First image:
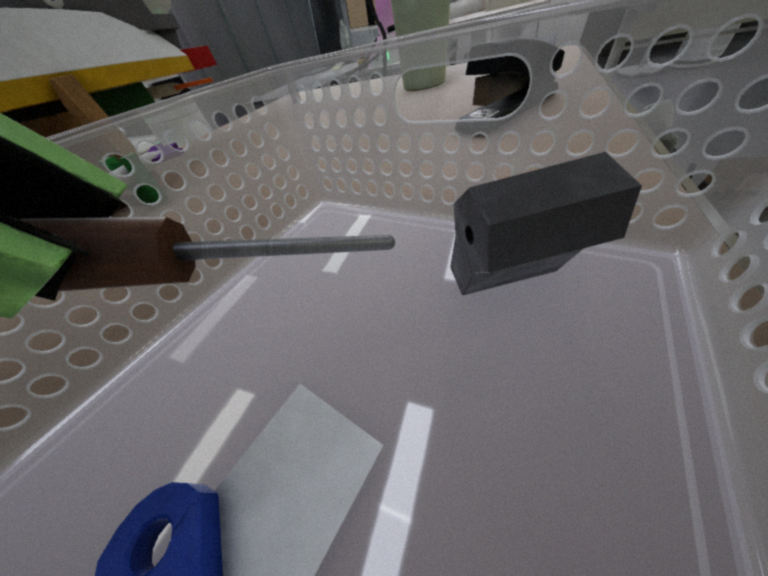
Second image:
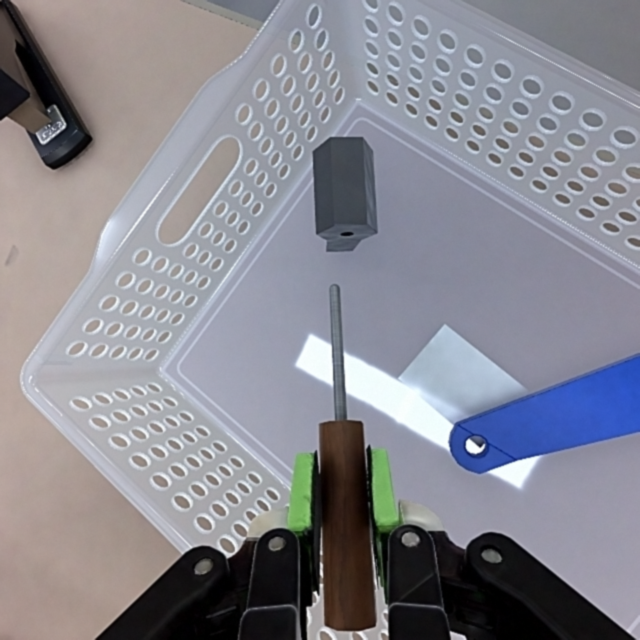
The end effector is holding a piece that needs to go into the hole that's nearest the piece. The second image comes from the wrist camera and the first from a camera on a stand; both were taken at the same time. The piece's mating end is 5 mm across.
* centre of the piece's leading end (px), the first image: (394, 242)
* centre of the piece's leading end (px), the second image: (334, 284)
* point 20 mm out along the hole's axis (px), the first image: (407, 251)
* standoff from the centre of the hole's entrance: 23 mm
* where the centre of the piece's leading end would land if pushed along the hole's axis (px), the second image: (332, 236)
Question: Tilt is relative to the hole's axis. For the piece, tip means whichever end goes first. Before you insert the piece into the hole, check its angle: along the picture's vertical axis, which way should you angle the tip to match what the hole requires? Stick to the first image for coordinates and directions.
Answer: Up
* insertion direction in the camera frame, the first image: [0.97, -0.25, -0.01]
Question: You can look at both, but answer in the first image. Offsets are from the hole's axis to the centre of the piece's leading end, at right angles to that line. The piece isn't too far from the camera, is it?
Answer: Yes, it is.
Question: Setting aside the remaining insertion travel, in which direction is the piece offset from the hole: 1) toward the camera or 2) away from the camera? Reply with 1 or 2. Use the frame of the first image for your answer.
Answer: 2
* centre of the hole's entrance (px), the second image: (347, 234)
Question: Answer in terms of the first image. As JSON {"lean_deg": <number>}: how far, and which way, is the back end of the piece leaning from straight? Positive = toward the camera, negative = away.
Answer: {"lean_deg": 13}
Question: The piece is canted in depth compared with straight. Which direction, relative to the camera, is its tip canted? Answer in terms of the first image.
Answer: Away from the camera
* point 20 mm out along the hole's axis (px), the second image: (349, 277)
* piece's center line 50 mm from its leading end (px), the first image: (227, 249)
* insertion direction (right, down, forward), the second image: [-0.04, -0.99, 0.10]
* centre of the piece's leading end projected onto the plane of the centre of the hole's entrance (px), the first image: (460, 225)
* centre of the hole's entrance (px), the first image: (469, 235)
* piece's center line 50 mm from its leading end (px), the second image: (339, 393)
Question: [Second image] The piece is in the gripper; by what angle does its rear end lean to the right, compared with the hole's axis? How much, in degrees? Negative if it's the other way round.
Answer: 1
